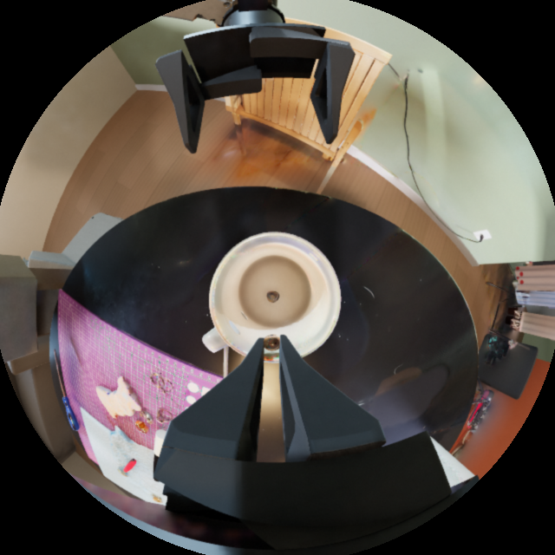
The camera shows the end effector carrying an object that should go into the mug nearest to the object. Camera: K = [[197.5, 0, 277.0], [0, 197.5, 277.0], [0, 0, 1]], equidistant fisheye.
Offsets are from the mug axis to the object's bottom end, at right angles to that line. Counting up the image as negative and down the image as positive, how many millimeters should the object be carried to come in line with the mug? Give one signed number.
-23.0 mm
